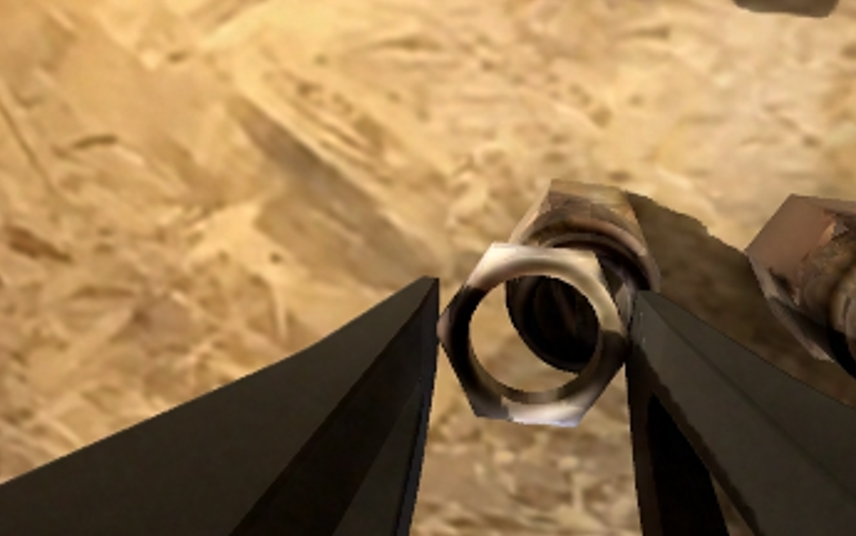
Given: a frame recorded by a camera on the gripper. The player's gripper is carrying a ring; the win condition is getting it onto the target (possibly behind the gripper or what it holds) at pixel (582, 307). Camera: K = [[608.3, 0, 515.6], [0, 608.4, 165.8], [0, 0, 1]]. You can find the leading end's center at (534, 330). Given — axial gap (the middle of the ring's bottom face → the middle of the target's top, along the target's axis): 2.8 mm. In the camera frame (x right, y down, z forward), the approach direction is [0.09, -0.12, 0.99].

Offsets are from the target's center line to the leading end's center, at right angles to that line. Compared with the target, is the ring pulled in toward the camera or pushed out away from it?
Pushed out
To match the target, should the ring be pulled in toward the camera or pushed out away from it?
Pulled in
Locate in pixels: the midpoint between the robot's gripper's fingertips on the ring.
(535, 321)
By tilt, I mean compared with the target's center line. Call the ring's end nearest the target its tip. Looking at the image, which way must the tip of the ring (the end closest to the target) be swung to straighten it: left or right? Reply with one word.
right
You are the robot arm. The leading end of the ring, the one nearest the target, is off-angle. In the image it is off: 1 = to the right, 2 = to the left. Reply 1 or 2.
2
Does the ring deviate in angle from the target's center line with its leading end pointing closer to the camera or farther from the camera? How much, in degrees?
farther, 1.1°
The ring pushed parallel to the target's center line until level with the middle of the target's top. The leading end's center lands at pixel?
(535, 323)
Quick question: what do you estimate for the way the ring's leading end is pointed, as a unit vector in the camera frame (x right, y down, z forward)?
[0.00, -0.10, 0.99]
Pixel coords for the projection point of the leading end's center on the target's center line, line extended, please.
(582, 314)
